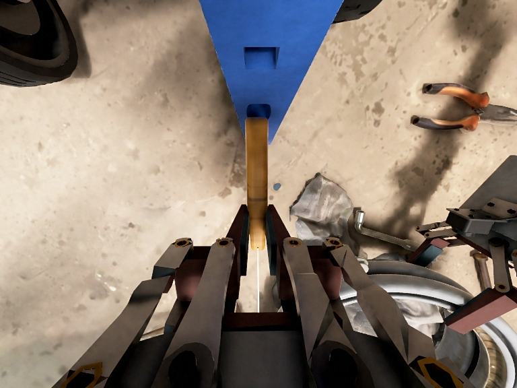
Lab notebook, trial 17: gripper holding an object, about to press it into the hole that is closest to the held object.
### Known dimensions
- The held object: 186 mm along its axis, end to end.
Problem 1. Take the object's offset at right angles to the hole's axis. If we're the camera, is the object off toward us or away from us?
toward us
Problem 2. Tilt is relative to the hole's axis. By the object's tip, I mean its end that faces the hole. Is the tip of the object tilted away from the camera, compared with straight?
No
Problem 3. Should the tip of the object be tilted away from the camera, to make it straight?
Yes
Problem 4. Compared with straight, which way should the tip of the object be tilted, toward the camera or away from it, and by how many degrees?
Away from the camera, 6°
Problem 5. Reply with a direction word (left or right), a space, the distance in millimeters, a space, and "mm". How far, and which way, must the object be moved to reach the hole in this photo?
right 1.6 mm
